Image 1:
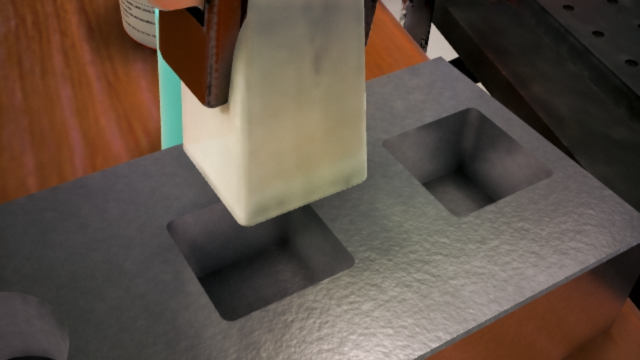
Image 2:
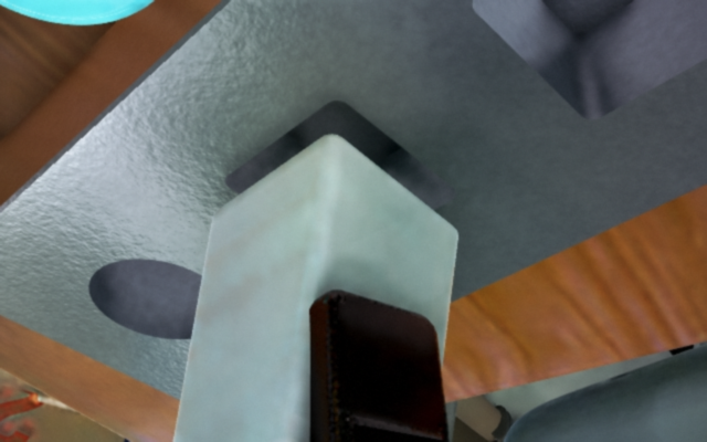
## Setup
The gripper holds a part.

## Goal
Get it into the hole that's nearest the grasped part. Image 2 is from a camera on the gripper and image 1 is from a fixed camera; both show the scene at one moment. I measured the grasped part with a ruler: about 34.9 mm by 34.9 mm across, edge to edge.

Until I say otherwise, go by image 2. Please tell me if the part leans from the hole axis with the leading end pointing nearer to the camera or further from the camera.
further

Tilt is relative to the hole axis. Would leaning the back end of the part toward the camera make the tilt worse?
Yes

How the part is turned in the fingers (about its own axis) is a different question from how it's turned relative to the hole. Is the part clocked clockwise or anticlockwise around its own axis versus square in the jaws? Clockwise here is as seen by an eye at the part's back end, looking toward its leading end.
clockwise

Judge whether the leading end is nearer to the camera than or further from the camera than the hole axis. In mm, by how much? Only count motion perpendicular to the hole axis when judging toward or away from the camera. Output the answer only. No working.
10.5 mm nearer

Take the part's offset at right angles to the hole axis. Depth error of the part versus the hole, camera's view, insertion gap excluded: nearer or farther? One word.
nearer

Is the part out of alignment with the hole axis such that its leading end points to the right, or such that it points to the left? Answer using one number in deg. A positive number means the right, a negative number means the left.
1.3
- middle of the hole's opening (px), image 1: [259, 243]
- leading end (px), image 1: [273, 164]
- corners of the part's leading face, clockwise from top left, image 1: [180, 148], [298, 109], [370, 181], [242, 232]
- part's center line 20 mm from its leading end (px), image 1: [271, 98]
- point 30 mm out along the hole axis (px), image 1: [256, 155]
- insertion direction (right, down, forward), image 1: [-0.04, 0.73, 0.68]
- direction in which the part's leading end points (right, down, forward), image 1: [-0.02, 0.76, 0.65]
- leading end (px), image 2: [335, 221]
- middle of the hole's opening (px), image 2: [339, 188]
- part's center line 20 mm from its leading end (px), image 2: [322, 306]
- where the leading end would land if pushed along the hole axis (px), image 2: [343, 154]
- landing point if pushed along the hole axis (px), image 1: [273, 215]
